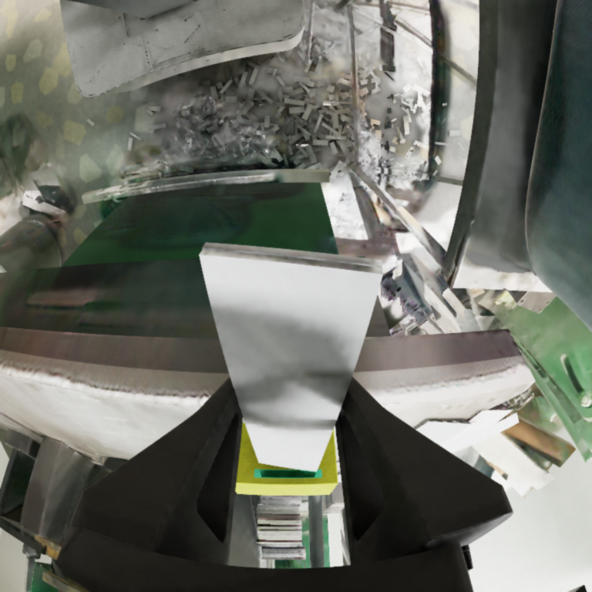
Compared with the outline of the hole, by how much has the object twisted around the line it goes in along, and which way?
Clockwise, 9°.
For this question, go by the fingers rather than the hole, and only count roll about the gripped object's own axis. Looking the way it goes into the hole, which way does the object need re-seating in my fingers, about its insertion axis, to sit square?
Counterclockwise
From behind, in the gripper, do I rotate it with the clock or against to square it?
against
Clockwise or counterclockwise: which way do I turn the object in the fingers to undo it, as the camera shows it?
counterclockwise
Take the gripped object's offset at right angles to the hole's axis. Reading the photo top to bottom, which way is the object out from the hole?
Toward the top
